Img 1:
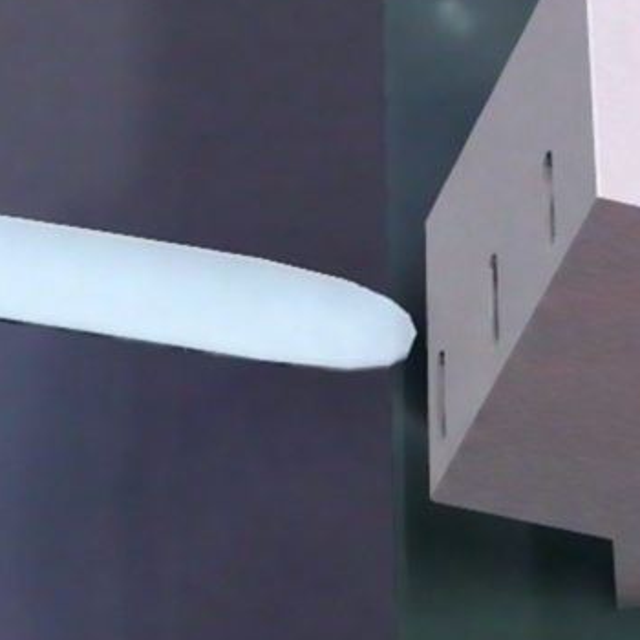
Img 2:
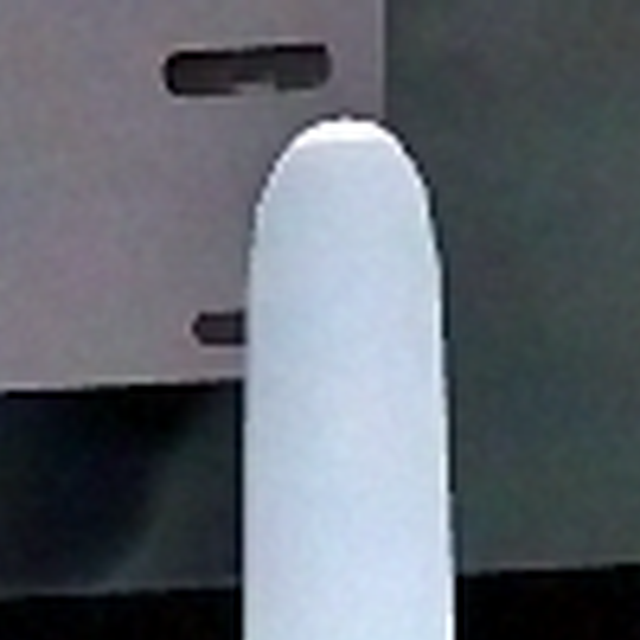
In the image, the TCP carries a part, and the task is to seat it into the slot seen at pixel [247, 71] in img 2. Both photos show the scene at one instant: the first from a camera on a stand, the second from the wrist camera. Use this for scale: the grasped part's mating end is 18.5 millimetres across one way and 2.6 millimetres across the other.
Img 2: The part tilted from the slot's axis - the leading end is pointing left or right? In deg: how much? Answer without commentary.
Left, 1°
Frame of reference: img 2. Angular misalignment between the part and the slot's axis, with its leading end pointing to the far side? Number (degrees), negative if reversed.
-4
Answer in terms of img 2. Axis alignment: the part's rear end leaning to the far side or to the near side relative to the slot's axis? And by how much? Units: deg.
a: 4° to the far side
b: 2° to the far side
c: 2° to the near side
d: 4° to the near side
a
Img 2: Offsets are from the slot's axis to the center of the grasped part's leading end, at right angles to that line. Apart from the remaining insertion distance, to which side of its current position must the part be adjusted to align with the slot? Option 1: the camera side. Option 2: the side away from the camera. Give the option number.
2
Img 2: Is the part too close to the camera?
Yes.
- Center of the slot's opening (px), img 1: (493, 303)
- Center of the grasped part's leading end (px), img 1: (414, 337)
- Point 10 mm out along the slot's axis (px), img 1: (432, 289)
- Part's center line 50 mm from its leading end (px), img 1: (90, 283)
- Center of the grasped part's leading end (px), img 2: (340, 133)
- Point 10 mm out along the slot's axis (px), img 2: (246, 123)
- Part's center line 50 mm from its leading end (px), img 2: (347, 473)
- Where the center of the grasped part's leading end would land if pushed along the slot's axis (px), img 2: (339, 66)
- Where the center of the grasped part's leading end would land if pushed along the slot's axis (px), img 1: (494, 355)
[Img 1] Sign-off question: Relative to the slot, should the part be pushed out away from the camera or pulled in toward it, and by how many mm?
Out away from the camera, 7.3 mm
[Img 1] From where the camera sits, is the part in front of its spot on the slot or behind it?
in front
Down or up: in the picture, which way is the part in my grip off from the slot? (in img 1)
down
